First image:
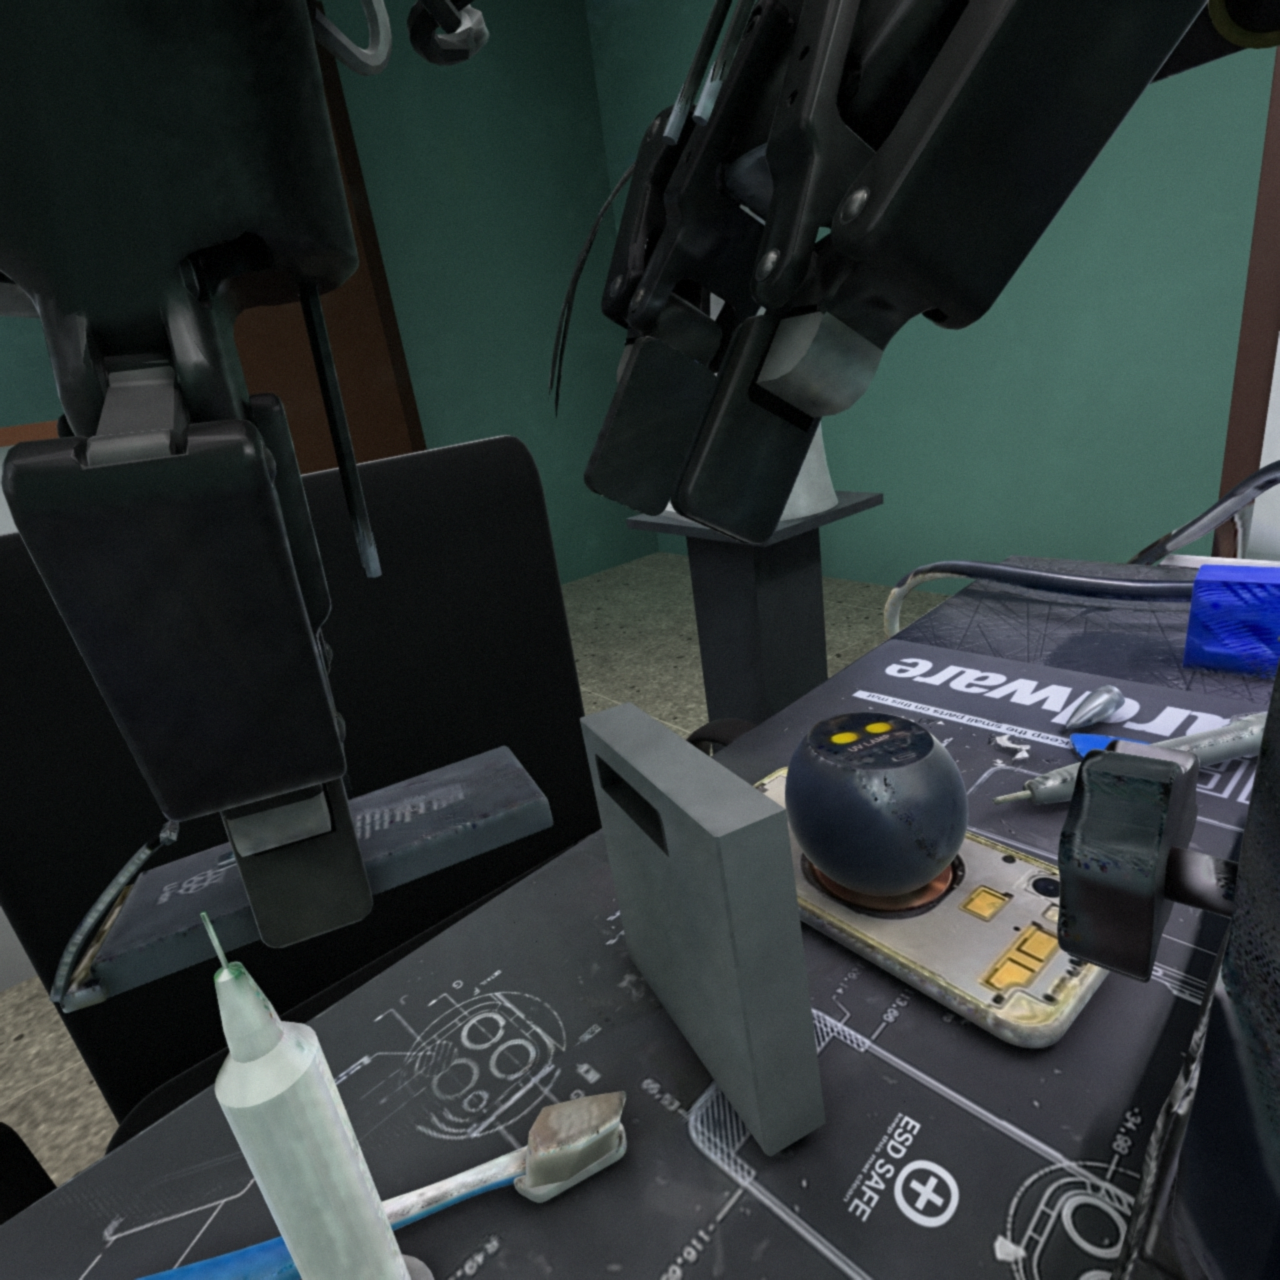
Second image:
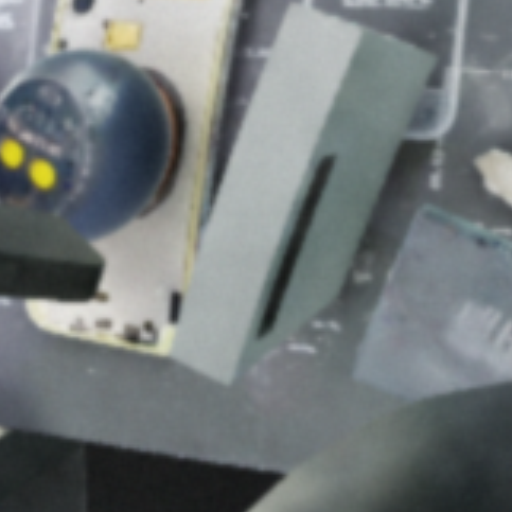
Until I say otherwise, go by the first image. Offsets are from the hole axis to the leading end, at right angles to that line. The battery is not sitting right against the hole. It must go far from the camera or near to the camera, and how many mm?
Far from the camera, by 13.3 mm.

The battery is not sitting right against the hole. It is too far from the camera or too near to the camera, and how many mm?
Too near to the camera, by 13.3 mm.

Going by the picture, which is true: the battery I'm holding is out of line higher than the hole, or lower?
higher
